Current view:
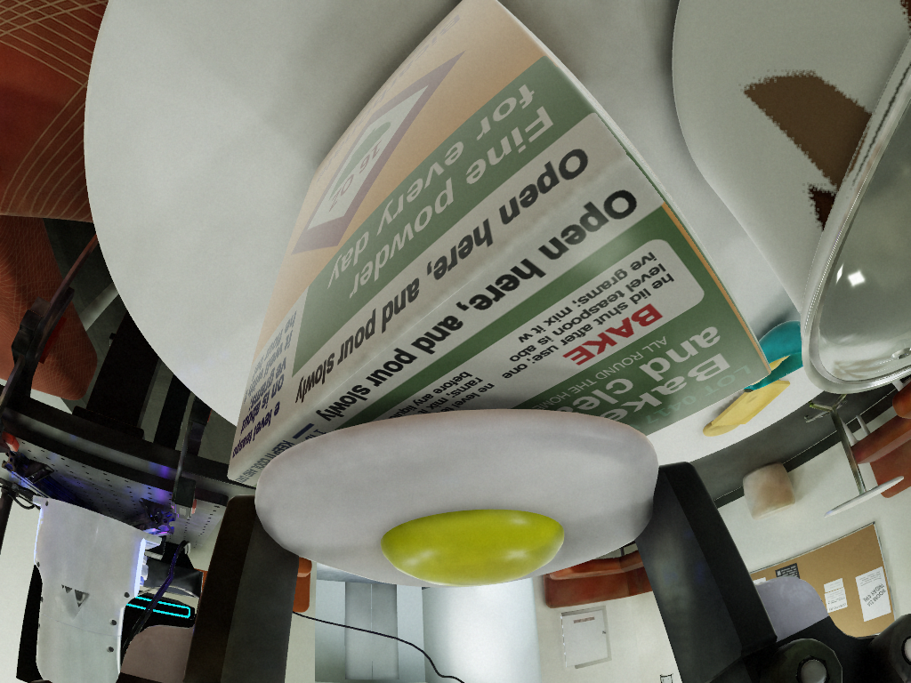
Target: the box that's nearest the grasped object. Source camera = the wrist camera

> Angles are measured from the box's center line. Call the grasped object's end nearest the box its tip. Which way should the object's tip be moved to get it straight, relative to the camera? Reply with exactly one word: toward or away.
toward
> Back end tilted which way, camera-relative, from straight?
Toward the camera.
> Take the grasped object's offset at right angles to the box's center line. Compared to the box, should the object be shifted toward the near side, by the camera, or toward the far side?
Toward the near side, 13 mm.
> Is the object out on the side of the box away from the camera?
Yes
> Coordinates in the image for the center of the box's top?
(460, 451)
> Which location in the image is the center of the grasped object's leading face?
(470, 519)
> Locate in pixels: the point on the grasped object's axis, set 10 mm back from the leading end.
(474, 572)
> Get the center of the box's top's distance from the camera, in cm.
6.9 cm
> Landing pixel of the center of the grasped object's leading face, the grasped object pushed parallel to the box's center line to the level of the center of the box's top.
(467, 479)
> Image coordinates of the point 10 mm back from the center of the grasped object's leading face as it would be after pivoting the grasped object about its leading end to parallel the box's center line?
(473, 574)
